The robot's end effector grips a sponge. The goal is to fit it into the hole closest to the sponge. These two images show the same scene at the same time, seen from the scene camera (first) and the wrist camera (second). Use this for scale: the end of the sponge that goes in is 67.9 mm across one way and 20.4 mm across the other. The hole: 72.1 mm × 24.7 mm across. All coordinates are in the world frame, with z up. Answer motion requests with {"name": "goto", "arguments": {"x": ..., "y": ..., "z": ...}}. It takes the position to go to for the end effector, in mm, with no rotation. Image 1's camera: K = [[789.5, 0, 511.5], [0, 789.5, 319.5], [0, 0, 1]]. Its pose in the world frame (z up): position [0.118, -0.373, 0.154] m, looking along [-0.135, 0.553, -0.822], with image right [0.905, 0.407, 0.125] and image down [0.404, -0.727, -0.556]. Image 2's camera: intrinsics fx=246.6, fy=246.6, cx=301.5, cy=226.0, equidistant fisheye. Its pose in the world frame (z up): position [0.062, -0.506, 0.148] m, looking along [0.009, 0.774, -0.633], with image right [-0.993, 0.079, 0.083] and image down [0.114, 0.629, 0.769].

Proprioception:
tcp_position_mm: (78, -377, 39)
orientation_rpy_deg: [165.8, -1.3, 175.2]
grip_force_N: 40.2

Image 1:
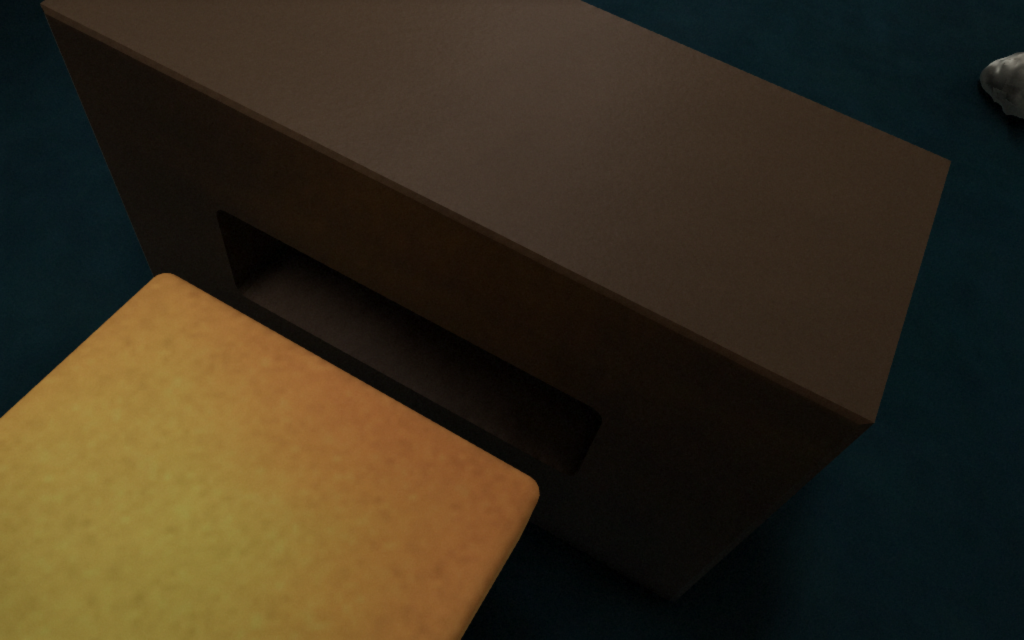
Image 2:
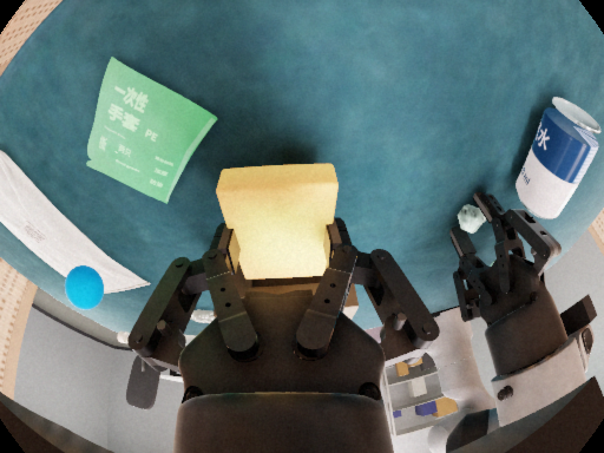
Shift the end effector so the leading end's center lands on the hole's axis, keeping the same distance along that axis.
{"name": "goto", "arguments": {"x": 79, "y": -377, "z": 37}}
